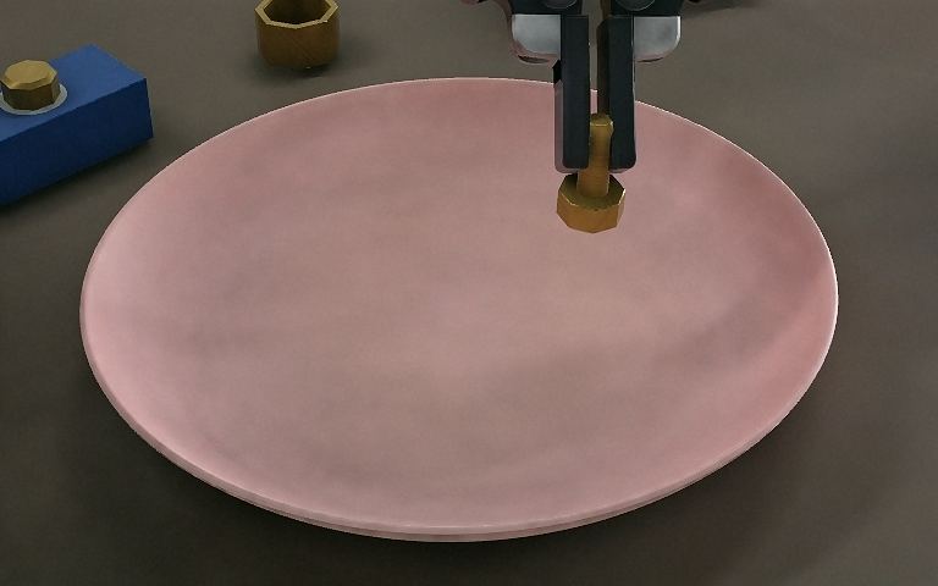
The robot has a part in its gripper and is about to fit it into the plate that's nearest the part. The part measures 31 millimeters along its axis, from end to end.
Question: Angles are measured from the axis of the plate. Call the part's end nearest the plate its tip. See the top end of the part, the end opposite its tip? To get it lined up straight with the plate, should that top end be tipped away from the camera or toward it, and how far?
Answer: Away from the camera, 4 degrees.

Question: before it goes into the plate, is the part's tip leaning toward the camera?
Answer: no

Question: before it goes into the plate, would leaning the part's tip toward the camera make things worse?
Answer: no

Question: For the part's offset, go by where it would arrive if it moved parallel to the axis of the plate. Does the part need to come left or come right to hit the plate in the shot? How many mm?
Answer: Left, 34.6 mm

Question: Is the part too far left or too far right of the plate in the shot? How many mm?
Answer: Right, 34.6 mm

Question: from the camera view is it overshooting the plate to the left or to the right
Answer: to the right

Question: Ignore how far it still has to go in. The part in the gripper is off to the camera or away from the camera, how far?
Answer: To the camera, 1.0 mm.

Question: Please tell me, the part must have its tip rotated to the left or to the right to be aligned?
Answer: To the right.

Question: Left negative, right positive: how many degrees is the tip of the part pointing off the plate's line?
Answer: -3°

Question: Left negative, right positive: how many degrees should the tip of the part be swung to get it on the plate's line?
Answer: 3°
